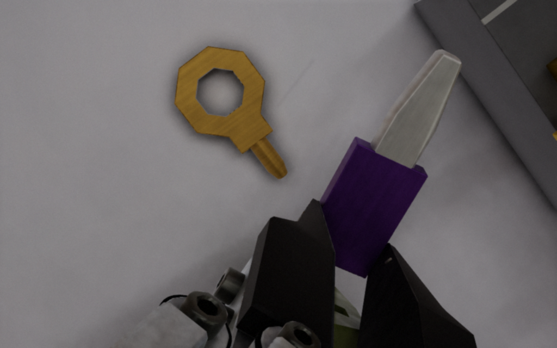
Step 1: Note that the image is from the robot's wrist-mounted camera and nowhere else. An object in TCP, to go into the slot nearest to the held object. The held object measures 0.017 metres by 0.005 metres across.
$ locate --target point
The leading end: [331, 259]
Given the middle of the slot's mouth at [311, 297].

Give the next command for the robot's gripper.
Swing the object's rear end 4 degrees to the left and 15 degrees further from the camera, pivoting on its leading end. Turn it 3 degrees clockwise, as seen from its rear end. Move the object 4.1 mm nearer to the camera. Then slide it straight in.

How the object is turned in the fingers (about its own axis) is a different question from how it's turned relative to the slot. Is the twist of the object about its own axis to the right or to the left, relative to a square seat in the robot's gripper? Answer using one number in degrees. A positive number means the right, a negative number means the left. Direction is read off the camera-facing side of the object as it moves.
6

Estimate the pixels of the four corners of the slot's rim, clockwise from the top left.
[273, 277], [344, 308], [349, 317], [275, 284]

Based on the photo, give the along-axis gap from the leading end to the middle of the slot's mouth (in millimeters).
8.8

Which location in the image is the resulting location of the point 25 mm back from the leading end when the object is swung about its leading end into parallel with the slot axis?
[380, 160]

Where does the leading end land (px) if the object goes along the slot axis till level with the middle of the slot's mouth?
[314, 294]
